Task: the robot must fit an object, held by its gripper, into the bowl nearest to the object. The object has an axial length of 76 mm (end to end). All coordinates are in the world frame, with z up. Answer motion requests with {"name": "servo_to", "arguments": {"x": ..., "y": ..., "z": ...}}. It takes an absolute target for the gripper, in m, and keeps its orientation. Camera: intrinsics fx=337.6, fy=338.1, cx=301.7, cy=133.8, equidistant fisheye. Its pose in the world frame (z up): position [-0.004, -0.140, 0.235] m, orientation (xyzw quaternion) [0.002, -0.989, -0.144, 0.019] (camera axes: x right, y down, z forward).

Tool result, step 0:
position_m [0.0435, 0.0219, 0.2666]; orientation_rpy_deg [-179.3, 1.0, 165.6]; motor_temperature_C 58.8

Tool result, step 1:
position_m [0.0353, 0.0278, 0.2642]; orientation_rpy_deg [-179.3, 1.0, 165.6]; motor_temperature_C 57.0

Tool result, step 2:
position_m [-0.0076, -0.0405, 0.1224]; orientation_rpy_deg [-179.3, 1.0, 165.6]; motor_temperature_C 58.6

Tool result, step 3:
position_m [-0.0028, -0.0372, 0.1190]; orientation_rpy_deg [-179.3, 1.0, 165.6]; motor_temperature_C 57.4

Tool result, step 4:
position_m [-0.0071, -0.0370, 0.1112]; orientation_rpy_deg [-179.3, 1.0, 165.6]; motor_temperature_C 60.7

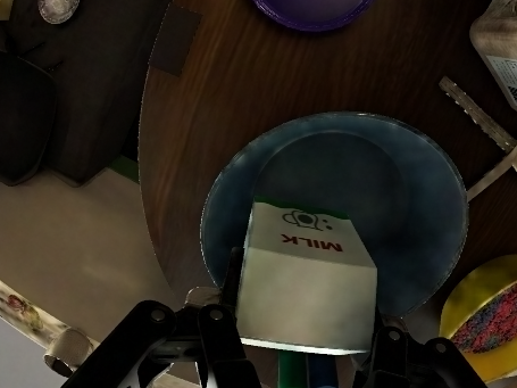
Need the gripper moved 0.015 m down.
{"name": "servo_to", "arguments": {"x": -0.0071, "y": -0.0370, "z": 0.0962}}

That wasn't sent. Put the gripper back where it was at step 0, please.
{"name": "servo_to", "arguments": {"x": 0.0435, "y": 0.0219, "z": 0.2666}}
